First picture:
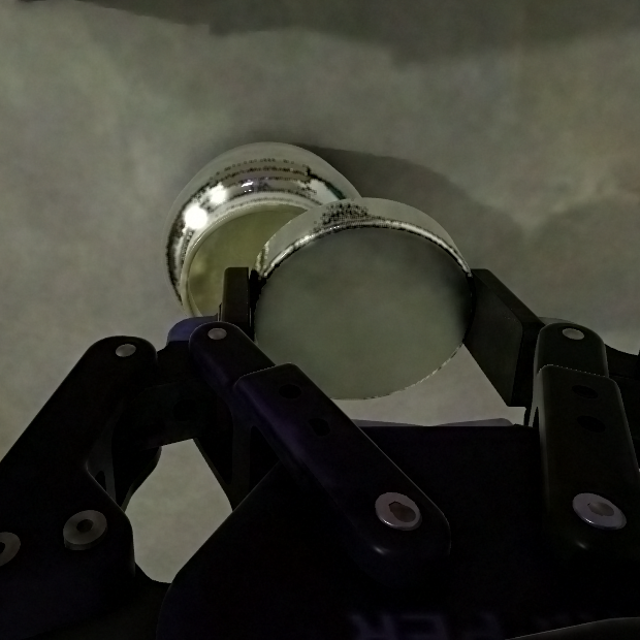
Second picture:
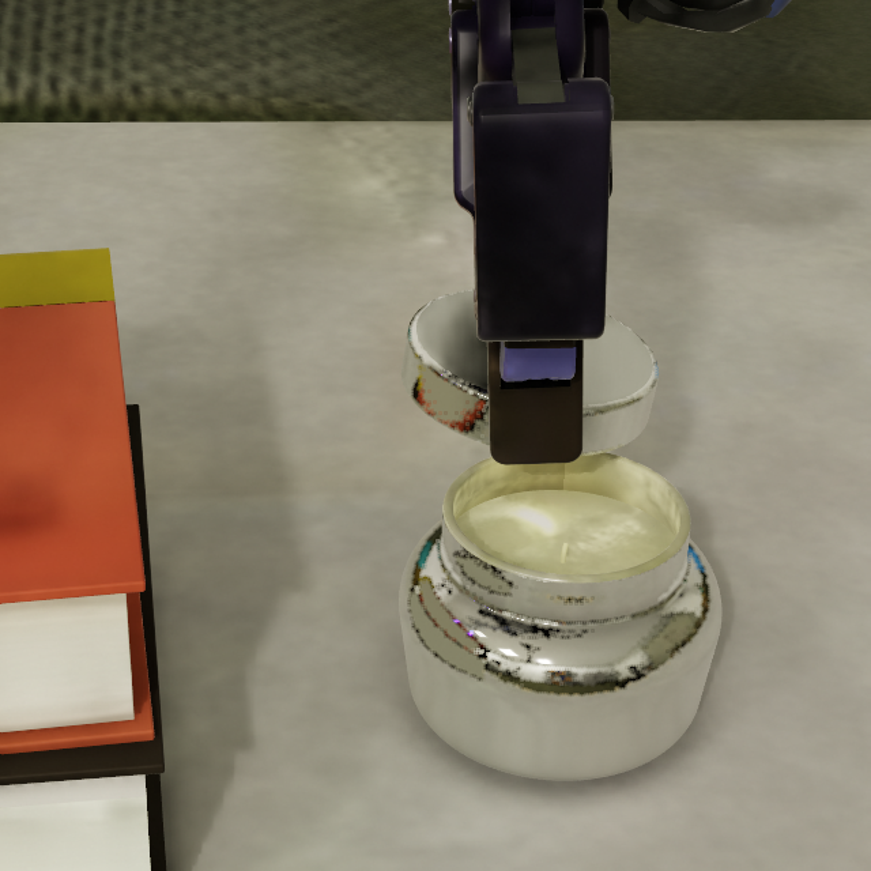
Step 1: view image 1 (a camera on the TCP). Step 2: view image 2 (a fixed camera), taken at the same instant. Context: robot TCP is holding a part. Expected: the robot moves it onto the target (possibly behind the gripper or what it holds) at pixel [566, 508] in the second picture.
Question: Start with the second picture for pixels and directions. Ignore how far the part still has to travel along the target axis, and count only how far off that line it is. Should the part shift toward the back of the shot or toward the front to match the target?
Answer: Toward the front
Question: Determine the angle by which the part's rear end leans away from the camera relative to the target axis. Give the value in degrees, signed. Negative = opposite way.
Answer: 1
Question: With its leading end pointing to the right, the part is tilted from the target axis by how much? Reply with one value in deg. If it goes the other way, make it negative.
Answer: -7
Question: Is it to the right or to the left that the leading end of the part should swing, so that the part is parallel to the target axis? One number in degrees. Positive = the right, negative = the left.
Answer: 7
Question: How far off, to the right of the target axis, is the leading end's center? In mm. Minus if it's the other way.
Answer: -12
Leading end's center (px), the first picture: (354, 292)
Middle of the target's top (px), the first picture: (271, 290)
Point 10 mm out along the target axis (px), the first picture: (272, 305)
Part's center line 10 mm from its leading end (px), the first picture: (360, 313)
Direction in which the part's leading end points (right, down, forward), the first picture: [-0.02, -0.50, 0.87]
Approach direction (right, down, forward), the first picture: [-0.01, -0.38, 0.92]
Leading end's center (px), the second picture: (525, 390)
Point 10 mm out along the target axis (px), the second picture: (569, 474)
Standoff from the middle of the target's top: 20 mm
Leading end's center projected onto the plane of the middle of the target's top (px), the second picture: (521, 457)
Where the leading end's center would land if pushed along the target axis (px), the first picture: (344, 263)
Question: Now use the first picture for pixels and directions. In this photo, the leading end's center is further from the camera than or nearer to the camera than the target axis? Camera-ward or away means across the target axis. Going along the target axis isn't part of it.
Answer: Nearer
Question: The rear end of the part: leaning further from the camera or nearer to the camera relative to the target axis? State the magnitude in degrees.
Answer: 7° further
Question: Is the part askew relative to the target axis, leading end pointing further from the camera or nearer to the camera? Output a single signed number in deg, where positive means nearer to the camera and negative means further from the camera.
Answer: 7
